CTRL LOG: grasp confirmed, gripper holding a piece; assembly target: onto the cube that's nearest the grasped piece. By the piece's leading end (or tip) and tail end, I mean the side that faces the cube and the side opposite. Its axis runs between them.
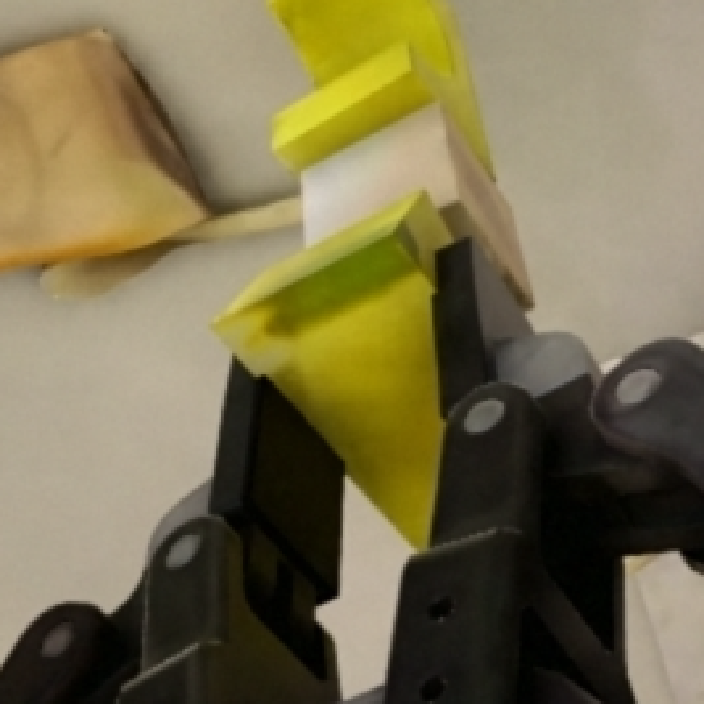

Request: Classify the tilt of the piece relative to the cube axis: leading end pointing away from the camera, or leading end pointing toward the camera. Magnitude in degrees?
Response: 27° away
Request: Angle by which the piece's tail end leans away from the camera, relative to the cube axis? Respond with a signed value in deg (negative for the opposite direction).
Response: -27
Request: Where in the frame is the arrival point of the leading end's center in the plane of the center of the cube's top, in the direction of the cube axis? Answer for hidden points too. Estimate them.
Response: (425, 323)
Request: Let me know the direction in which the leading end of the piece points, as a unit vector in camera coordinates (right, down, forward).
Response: [0.12, -0.30, 0.95]
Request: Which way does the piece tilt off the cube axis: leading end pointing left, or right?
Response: Right
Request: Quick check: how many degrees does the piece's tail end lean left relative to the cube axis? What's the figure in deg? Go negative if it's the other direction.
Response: 11
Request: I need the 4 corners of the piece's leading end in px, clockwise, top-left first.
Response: (264, 270), (425, 187), (603, 514), (446, 581)
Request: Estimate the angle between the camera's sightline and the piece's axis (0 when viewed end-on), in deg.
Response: 22
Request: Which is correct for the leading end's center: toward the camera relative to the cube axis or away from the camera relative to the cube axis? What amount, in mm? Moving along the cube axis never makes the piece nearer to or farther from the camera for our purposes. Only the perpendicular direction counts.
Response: 6.7 mm away
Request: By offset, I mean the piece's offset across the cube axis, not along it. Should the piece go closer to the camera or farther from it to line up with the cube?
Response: Closer
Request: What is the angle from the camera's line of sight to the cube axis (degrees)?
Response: 42
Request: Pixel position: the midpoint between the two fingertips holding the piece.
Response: (387, 340)
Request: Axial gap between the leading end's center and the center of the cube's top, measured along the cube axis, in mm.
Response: 16.6 mm
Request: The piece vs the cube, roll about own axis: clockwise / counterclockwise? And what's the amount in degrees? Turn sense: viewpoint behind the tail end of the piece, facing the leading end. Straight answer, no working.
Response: 0°
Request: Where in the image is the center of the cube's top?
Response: (424, 293)
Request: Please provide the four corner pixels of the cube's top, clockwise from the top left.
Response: (302, 277), (460, 196), (540, 309), (393, 379)
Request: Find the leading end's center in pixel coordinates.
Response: (436, 394)
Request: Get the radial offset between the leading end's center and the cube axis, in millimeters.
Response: 6.8
